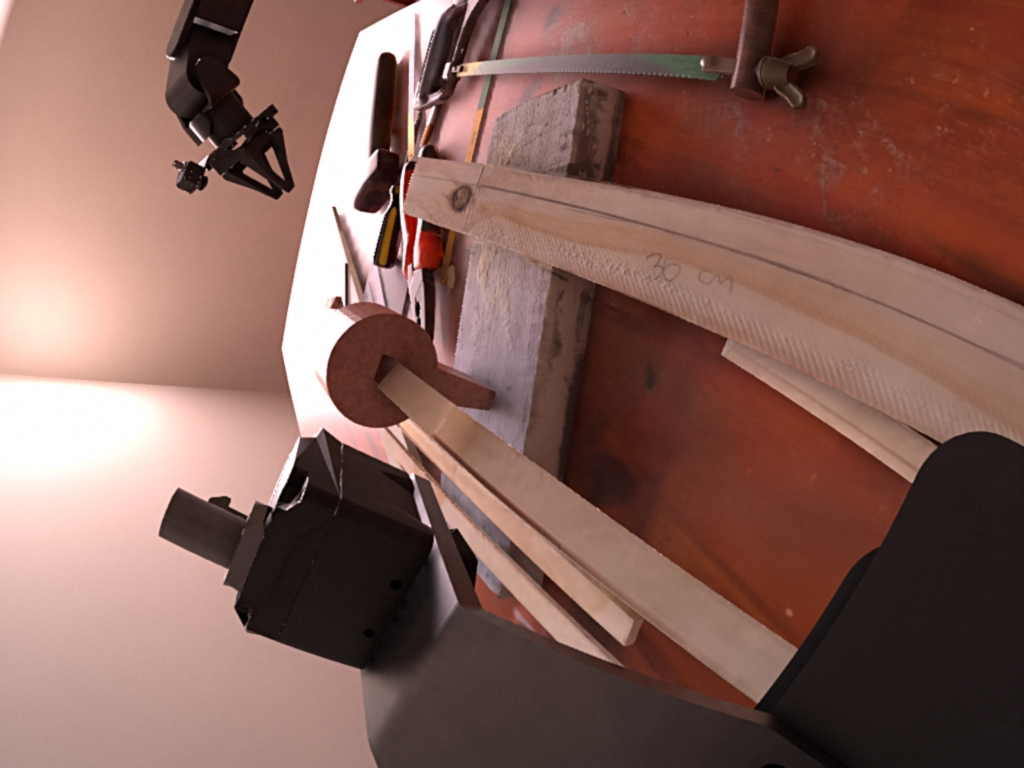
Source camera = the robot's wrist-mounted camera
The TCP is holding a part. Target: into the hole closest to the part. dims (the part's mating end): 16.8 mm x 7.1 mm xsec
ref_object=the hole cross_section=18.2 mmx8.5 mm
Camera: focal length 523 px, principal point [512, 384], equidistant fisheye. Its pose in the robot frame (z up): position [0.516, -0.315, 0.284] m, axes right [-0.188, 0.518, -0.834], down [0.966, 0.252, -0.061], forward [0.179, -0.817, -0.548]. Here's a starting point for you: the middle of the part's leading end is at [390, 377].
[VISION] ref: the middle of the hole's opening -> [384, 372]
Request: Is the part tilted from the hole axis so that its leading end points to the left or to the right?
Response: left

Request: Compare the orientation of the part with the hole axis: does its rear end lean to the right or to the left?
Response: right

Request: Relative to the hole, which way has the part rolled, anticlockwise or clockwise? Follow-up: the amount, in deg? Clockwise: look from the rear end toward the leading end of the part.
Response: 28° clockwise

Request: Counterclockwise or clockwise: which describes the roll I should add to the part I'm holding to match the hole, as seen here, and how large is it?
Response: Counterclockwise, 28°.
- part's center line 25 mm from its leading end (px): [412, 395]
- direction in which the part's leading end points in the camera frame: [-0.60, -0.36, 0.72]
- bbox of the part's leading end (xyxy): [376, 361, 405, 392]

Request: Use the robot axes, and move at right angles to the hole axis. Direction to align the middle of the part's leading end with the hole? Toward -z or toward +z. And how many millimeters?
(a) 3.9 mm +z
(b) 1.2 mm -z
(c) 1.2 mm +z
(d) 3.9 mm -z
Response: a

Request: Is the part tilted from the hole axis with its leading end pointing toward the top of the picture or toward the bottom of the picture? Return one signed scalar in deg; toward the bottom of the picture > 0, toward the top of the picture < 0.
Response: -6

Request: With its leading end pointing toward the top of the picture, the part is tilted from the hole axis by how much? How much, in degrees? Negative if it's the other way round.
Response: 6
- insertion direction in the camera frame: [-0.51, -0.28, 0.81]

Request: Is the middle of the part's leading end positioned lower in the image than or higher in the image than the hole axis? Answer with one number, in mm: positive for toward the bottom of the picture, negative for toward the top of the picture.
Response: 2.9

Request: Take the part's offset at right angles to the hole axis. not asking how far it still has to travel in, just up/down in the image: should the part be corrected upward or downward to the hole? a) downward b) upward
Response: b

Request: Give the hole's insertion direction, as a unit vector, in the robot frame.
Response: [-0.03, -1.00, 0.00]

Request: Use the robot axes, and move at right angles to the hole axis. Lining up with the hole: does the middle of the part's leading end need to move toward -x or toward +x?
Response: -x

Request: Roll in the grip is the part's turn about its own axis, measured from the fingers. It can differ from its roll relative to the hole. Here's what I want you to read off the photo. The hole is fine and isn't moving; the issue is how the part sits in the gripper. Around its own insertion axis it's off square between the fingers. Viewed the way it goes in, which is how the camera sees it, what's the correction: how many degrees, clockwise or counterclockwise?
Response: 19 degrees counterclockwise

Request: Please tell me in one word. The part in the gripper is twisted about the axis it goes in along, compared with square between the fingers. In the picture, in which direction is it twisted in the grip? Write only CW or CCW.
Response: CW
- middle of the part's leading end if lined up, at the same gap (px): [384, 372]
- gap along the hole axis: 0.6 mm

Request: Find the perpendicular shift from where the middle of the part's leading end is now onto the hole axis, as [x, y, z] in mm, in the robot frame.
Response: [-2.0, 0.1, 3.9]
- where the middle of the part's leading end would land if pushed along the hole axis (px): [390, 376]

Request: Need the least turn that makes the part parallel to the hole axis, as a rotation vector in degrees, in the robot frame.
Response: [7, 0, 5]
